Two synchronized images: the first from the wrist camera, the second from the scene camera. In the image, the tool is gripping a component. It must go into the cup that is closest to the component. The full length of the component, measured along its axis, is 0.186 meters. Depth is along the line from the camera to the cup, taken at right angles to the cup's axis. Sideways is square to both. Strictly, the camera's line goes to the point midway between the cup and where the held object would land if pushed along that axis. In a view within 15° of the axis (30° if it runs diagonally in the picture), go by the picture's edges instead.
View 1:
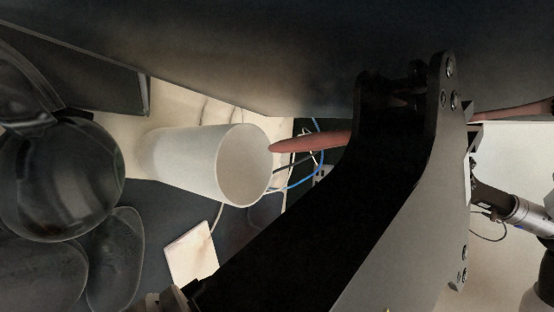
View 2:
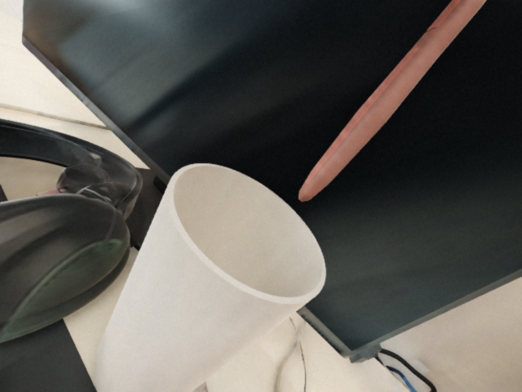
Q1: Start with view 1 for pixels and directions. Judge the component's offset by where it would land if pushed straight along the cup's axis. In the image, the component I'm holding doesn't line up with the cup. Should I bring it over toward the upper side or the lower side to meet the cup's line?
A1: lower
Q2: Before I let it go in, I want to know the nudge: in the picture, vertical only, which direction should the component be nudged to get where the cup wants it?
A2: Down
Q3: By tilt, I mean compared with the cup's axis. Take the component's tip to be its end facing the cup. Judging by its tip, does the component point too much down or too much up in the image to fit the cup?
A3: down
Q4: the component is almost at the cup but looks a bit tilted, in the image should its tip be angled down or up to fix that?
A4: its tip should be angled up.
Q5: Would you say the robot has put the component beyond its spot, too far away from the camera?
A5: Yes
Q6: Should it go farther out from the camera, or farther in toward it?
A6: Farther in toward the camera, 10.1 mm.
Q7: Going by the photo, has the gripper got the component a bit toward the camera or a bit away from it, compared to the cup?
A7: A bit away from the camera, 10.1 mm.
